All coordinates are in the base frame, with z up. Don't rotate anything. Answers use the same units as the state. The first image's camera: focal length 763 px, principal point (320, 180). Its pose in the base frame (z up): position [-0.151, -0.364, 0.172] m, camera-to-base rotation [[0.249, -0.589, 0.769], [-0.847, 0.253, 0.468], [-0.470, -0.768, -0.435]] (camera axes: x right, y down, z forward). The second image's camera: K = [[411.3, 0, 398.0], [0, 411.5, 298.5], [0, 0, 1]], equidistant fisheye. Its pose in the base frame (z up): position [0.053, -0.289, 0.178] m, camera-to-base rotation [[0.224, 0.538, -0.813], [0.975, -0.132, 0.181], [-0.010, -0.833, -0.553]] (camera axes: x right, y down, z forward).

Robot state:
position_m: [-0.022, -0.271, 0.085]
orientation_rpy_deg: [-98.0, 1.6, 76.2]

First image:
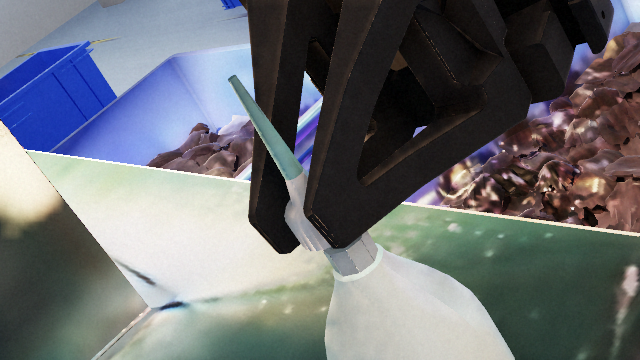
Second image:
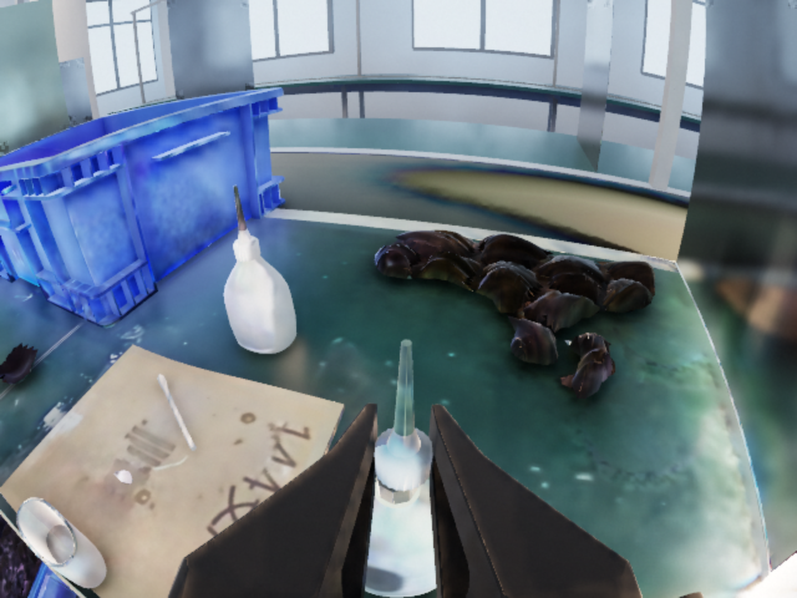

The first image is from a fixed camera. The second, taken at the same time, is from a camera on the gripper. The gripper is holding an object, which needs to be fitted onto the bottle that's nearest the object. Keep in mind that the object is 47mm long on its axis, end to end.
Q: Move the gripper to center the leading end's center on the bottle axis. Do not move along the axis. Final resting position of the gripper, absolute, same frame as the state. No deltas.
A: [-0.022, -0.273, 0.085]
